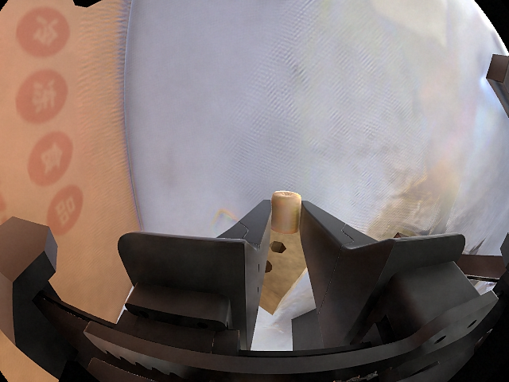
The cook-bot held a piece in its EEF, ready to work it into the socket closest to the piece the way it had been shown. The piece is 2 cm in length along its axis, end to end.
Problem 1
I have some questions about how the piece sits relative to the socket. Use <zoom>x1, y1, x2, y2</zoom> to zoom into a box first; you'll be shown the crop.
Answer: <zoom>200, 150, 350, 300</zoom>
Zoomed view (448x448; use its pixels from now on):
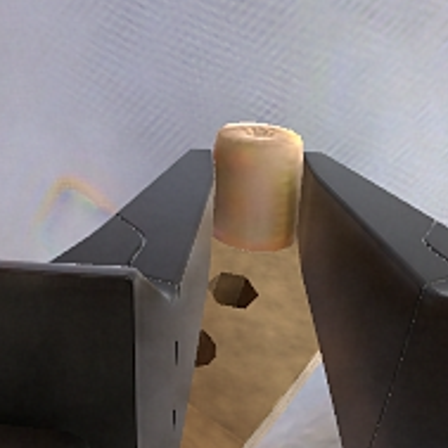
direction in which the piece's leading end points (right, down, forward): [-0.01, 0.93, 0.36]
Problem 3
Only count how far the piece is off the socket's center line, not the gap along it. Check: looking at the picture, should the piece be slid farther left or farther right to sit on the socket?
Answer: Farther left
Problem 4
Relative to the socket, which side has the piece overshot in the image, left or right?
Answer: Right
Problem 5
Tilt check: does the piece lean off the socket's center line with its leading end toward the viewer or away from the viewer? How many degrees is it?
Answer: toward, 7 degrees
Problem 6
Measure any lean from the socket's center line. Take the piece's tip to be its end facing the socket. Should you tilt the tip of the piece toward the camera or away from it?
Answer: away
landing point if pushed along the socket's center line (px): [208, 355]
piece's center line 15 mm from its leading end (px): [257, 158]
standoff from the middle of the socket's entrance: 35.1 mm
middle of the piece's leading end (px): [251, 234]
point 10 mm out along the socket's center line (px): [187, 310]
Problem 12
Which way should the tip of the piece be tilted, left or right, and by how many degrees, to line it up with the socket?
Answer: Left, 12 degrees
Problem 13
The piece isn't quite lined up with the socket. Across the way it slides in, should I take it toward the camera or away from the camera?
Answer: away
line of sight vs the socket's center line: 41 degrees
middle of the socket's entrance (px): [178, 340]
